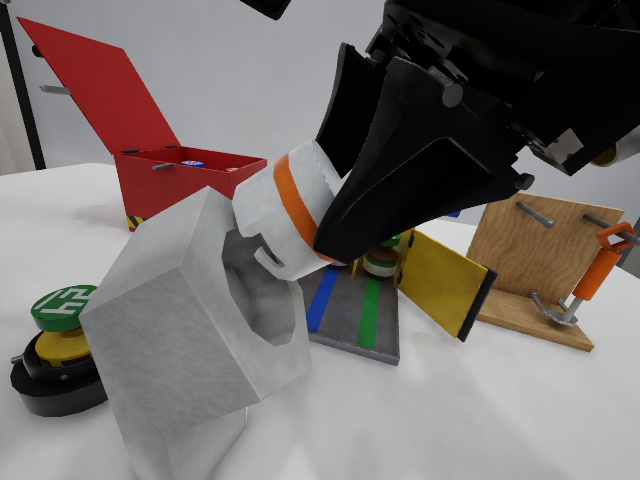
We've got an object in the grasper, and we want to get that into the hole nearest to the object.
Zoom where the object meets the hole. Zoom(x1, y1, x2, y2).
zoom(100, 130, 390, 420)
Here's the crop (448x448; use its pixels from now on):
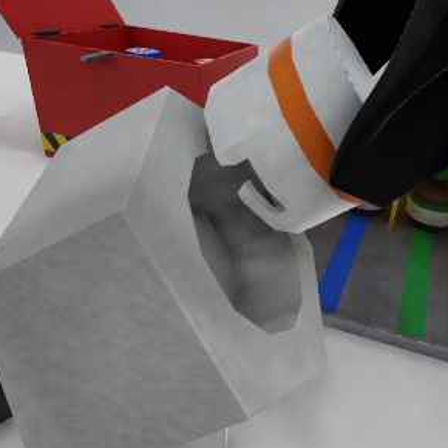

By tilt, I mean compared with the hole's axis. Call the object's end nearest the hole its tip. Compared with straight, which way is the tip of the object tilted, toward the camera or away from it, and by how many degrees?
Away from the camera, 5.7°

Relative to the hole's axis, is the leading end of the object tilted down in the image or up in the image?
Down

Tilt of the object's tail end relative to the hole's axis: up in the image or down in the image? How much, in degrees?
1.8 degrees up

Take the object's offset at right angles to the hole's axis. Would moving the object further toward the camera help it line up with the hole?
Yes

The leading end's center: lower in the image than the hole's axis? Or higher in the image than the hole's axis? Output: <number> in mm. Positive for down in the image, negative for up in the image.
-24

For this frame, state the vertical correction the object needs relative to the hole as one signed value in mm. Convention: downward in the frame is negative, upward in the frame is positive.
-24 mm

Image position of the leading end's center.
[263, 157]

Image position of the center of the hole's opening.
[254, 235]

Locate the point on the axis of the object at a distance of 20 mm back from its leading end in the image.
[306, 133]

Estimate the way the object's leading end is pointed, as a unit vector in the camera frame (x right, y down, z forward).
[-0.86, 0.44, 0.27]

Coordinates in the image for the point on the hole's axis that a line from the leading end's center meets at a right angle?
[273, 226]

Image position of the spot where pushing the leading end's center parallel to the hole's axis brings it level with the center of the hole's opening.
[246, 165]

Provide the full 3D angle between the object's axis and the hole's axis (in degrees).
6.0
